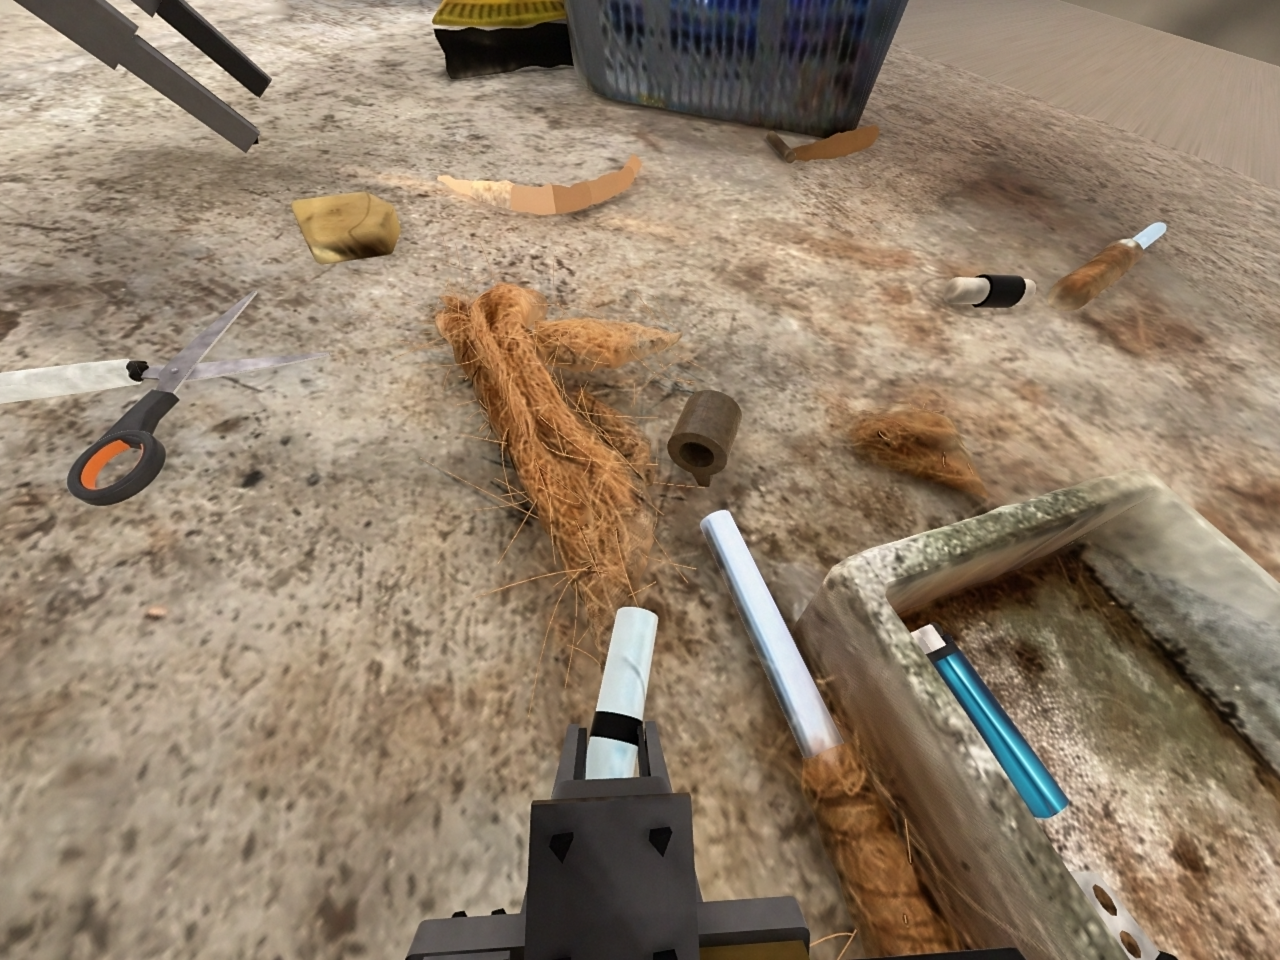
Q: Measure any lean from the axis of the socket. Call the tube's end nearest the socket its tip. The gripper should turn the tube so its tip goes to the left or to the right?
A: So the tip goes to the right.
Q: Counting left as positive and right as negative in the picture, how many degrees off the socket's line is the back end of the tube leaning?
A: -11°
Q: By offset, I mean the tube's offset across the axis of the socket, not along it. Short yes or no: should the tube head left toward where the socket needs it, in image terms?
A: Yes
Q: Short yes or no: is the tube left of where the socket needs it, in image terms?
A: No
